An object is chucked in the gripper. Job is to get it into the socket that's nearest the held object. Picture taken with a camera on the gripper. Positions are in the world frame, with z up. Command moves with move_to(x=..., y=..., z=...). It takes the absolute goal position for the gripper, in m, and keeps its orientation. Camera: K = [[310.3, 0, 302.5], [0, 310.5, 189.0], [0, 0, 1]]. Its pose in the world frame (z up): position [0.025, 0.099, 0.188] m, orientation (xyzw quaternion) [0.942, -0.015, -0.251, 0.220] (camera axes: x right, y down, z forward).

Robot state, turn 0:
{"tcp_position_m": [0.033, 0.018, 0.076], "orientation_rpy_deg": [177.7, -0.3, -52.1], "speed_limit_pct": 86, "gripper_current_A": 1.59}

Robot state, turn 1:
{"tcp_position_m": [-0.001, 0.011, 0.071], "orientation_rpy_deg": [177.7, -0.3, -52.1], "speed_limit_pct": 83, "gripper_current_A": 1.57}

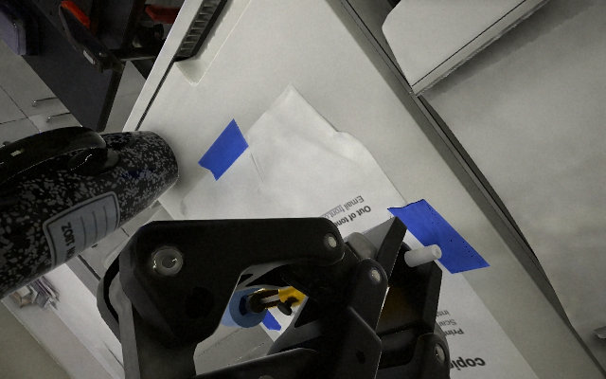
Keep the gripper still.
move_to(x=-0.001, y=0.011, z=0.071)

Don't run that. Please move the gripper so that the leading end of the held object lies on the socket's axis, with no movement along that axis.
move_to(x=-0.002, y=0.011, z=0.073)
